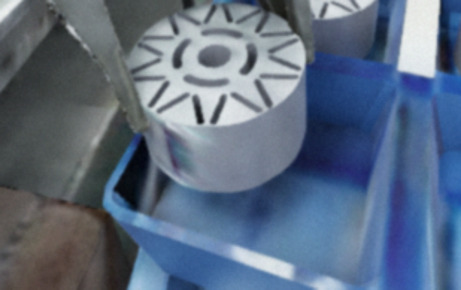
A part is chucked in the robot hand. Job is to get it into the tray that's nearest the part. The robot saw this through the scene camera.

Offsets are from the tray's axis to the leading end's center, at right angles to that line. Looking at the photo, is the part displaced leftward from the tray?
Yes
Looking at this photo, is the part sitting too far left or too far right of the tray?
It's sitting too far left.
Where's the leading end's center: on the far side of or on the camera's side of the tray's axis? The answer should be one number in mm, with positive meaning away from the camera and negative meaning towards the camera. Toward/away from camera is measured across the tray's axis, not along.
9.5
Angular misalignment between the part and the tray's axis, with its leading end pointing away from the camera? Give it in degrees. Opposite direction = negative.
0
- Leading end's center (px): [224, 120]
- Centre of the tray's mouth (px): [262, 138]
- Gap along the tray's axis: 3.1 mm
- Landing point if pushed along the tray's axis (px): [224, 124]
